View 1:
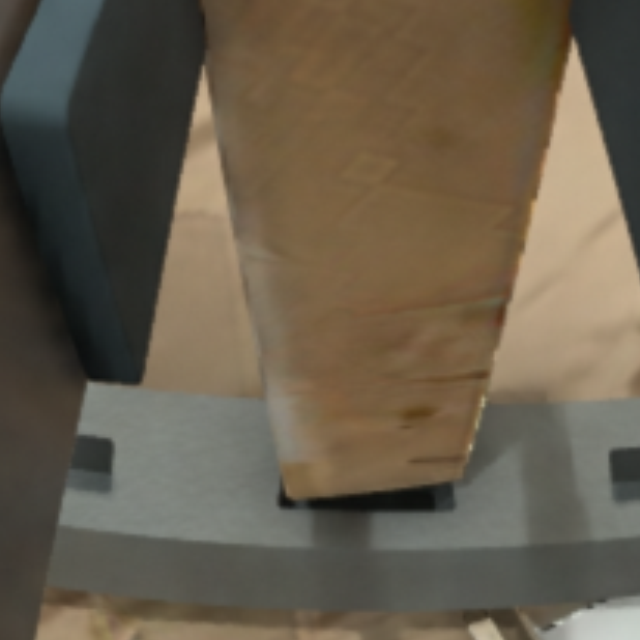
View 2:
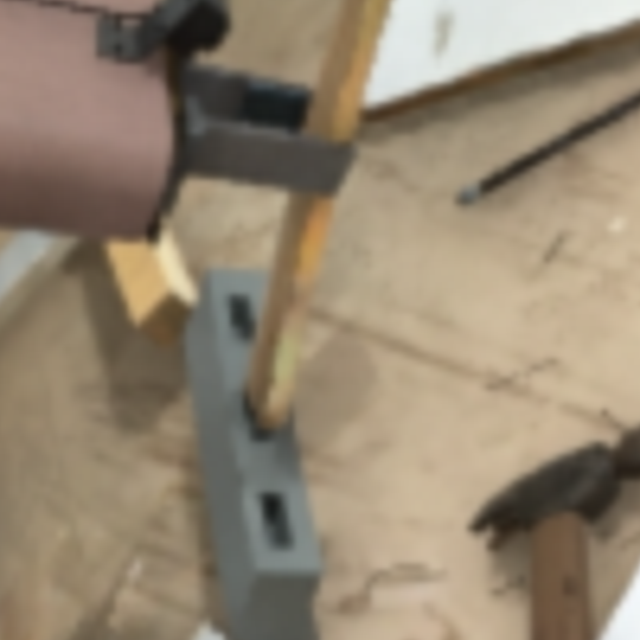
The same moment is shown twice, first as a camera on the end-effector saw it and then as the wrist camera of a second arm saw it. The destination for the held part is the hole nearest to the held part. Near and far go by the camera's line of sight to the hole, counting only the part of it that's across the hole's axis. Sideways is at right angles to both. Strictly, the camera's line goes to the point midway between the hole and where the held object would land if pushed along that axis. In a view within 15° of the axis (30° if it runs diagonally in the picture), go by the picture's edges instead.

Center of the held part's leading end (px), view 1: (372, 464)
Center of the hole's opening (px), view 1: (366, 483)
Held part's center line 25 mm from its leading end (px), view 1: (372, 419)
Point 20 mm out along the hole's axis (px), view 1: (377, 439)
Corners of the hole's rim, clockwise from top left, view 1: (278, 452), (451, 455), (455, 511), (276, 508)
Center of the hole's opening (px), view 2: (257, 414)
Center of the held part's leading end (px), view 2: (264, 406)
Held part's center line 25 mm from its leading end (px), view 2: (273, 361)
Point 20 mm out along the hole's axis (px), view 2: (269, 381)
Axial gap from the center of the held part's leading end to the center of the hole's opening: 5.5 mm
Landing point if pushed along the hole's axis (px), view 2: (260, 415)
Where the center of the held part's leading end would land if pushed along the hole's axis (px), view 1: (369, 475)

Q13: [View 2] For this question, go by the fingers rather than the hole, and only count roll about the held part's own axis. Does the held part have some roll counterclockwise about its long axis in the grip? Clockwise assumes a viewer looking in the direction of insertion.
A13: Yes

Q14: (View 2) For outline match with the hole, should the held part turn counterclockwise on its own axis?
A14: No

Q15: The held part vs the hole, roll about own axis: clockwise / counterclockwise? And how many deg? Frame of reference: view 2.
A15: Counterclockwise, 7 deg

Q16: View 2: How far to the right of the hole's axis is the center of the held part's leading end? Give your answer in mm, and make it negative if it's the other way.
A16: 1.7

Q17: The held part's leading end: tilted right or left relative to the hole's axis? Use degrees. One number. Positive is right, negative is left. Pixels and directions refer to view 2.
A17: 8

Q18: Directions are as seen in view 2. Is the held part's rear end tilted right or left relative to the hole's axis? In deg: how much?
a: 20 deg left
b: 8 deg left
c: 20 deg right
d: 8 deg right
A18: b

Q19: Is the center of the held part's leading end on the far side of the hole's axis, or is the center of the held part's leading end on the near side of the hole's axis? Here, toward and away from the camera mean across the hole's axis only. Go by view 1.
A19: Far side

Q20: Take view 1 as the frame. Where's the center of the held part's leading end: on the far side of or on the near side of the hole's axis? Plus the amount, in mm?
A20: Far side, 1.7 mm
